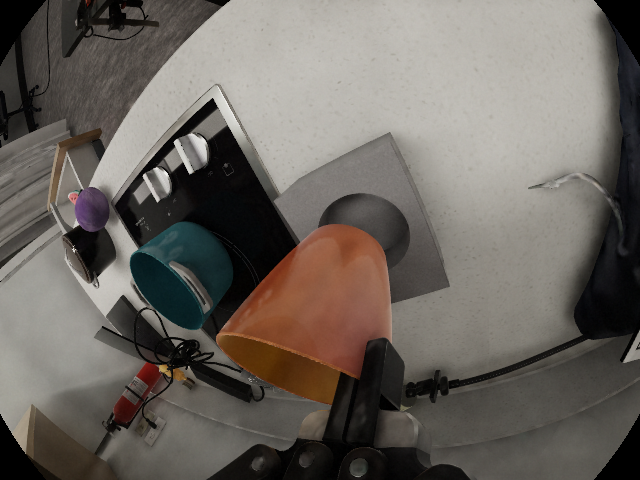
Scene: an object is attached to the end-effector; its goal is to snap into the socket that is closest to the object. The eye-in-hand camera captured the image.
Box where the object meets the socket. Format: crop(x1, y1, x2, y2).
crop(160, 110, 510, 460)
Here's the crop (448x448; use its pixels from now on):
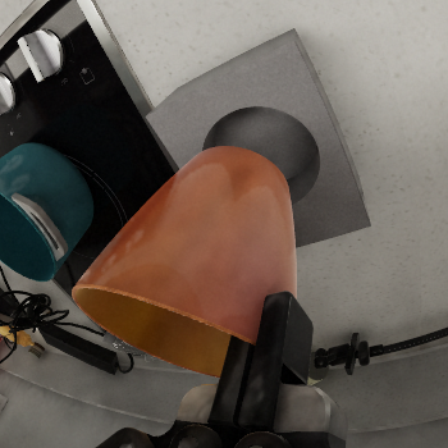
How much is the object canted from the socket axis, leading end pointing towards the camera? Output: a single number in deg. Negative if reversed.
12
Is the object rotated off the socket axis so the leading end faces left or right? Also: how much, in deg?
3° right
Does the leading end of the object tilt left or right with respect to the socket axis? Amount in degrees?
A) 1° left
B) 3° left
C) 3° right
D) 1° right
C
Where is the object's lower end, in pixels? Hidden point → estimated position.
x=237, y=186
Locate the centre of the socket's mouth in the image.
x=260, y=163
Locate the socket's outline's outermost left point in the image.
x=202, y=148
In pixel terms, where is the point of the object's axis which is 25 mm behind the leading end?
x=221, y=227
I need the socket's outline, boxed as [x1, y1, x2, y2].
[202, 107, 320, 210]
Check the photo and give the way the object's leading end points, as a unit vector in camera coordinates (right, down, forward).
[0.32, -0.65, 0.68]
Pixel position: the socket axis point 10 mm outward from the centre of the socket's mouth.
x=257, y=173
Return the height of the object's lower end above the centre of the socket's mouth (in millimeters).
27.5
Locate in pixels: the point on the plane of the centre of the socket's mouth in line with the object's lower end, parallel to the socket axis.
x=245, y=158
